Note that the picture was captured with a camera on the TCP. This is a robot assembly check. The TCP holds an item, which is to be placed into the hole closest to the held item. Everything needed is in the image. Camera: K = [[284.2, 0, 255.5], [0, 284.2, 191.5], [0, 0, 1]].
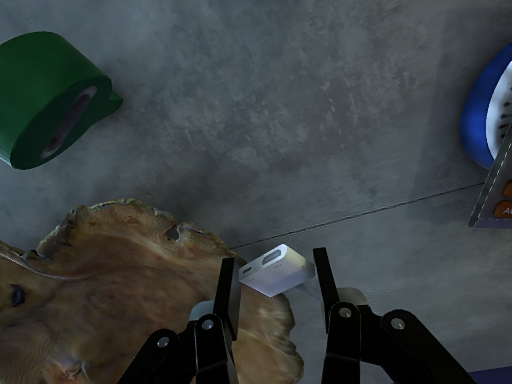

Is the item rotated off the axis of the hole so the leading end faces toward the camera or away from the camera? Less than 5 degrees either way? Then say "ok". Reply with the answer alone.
Toward
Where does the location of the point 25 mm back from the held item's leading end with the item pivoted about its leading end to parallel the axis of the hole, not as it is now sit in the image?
(291, 288)
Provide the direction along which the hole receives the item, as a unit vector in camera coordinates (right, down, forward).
[-0.72, -0.64, -0.26]
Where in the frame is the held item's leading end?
(260, 262)
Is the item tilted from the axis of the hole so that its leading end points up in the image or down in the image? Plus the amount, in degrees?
Down, 7 degrees
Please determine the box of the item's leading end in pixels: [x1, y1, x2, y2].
[236, 244, 286, 280]
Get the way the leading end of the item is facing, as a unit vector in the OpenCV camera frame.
[-0.70, -0.53, -0.48]
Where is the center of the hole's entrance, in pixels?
(68, 123)
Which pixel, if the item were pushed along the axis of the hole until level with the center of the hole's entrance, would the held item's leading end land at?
(57, 101)
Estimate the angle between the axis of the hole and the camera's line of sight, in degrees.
72 degrees
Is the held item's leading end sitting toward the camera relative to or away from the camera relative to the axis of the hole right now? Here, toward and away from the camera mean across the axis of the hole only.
Toward
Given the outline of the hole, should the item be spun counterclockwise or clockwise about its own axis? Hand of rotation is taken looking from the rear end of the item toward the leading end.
Clockwise
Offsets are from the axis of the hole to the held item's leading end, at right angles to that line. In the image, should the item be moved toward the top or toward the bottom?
Bottom
